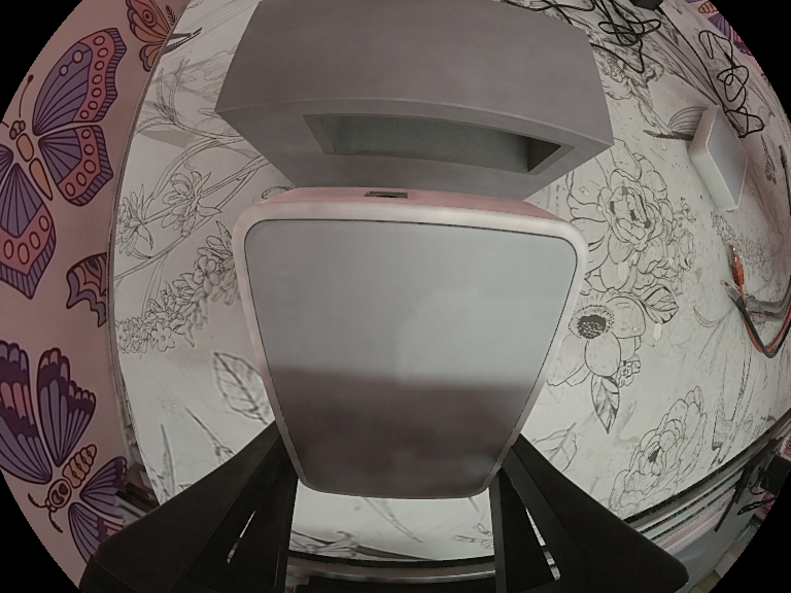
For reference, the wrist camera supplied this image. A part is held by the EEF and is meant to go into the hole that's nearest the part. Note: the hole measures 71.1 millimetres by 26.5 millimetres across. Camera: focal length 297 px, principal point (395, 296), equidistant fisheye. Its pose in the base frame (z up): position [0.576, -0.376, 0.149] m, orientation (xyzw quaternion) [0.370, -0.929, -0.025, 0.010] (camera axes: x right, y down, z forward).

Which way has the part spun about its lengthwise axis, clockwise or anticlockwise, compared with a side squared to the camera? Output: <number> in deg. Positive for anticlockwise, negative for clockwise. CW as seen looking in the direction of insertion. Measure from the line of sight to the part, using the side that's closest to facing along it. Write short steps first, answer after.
Across its leading end, its midline runs from (266, 194) to (558, 212)
Square to the camera, that would run from (269, 193) to (561, 213)
So it's rolled about 3° clockwise
Answer: -3
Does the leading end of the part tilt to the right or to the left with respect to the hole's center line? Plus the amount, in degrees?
Right, 1 degree
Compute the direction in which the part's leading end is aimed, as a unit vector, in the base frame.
[0.59, -0.69, 0.41]
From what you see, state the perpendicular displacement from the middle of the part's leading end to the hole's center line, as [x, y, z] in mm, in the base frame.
[-6.1, -5.0, -30.7]
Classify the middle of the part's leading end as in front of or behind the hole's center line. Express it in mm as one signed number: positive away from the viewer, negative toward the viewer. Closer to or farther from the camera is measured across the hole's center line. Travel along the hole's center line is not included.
-31.3
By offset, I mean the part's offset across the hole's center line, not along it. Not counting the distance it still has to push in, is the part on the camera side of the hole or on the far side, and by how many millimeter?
On the camera side, 31.3 mm.
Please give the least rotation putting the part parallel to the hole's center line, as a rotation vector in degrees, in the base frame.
[19, 15, -1]
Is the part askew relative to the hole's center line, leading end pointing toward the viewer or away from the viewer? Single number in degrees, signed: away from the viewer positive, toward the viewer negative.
-24
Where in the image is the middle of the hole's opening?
(439, 142)
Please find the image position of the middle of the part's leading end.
(416, 195)
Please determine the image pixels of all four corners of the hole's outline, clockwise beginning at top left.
(317, 116), (562, 145), (527, 173), (334, 153)
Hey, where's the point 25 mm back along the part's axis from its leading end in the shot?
(408, 310)
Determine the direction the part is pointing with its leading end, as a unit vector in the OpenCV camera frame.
[0.05, -0.89, -0.46]
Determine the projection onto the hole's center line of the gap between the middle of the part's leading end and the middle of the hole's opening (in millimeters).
27.6 mm
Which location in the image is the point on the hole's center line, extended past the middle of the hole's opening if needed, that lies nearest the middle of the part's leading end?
(435, 227)
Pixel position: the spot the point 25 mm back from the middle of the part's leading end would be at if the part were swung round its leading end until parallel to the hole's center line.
(406, 327)
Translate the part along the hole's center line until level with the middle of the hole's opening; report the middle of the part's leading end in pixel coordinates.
(422, 81)
